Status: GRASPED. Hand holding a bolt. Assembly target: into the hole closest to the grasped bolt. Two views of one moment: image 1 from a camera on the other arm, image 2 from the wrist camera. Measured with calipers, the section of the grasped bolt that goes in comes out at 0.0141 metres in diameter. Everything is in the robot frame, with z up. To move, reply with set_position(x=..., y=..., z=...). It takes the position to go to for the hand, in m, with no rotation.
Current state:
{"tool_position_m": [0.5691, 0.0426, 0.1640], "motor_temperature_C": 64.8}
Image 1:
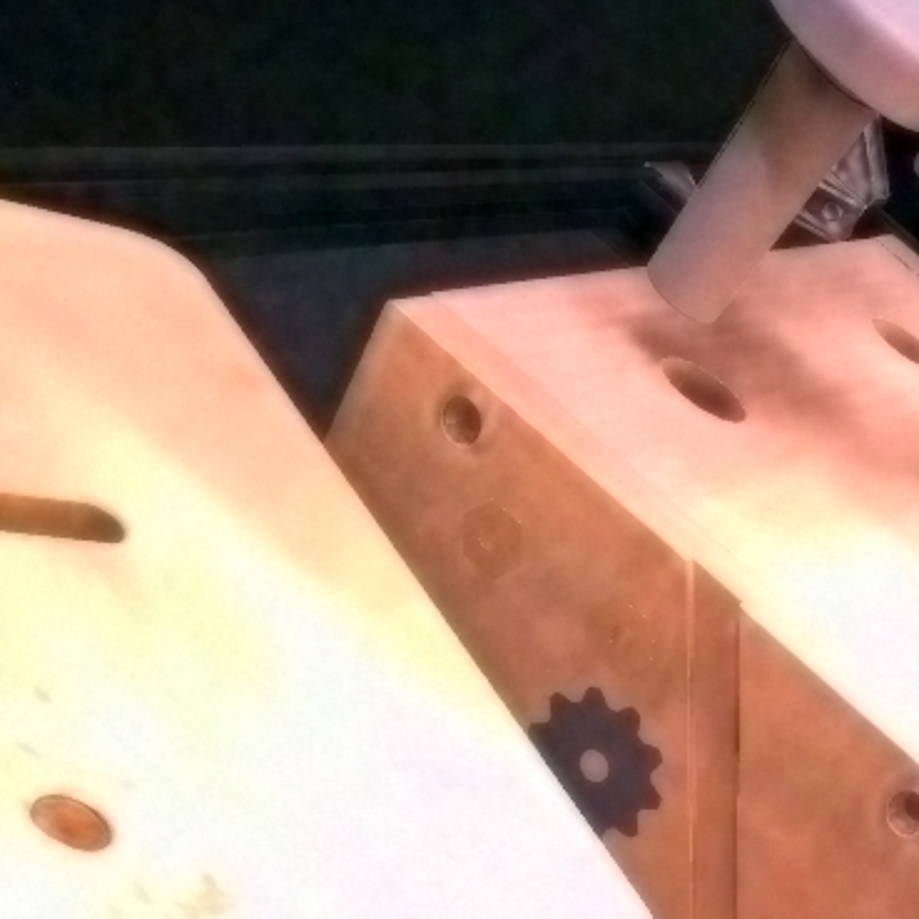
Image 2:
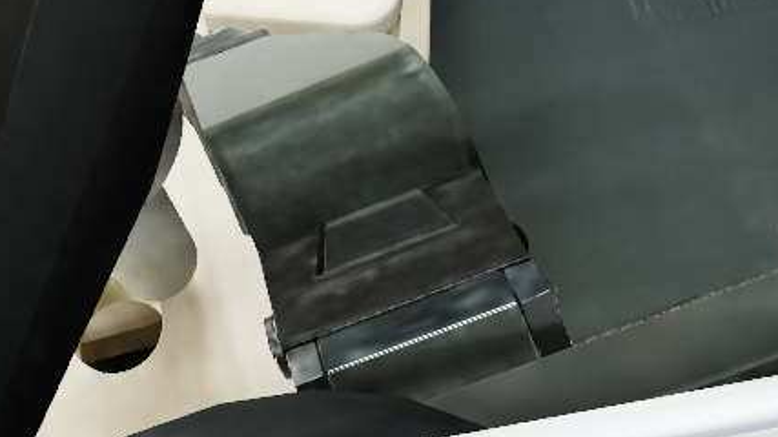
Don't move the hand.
set_position(x=0.5691, y=0.0426, z=0.1640)
